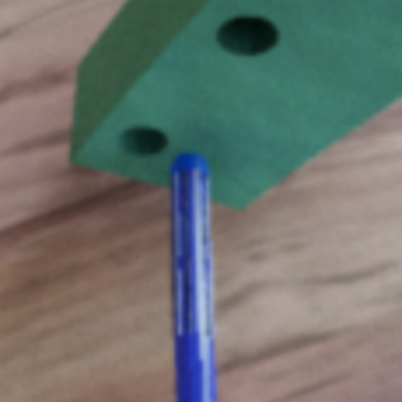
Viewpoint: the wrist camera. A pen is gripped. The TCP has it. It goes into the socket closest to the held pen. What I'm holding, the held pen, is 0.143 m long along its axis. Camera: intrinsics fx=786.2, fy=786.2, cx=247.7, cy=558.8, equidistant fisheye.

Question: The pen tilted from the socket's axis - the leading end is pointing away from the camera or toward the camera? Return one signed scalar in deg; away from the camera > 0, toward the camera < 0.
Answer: 2
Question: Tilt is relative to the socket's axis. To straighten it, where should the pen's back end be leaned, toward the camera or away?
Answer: It should be leaned away from the camera.
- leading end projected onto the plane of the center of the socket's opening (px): [188, 148]
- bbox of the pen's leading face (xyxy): [169, 149, 207, 170]
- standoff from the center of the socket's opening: 3 mm
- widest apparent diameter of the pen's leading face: 37 px
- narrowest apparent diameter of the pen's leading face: 21 px
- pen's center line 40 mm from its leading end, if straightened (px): [188, 361]
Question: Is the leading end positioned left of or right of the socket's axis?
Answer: right
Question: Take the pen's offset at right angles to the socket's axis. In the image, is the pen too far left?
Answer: No
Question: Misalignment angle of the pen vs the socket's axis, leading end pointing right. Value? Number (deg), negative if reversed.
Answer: -1
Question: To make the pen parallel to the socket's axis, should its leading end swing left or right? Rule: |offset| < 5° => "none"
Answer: none
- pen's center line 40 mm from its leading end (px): [194, 358]
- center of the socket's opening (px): [141, 141]
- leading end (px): [188, 159]
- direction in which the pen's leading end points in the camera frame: [-0.05, -0.99, 0.12]
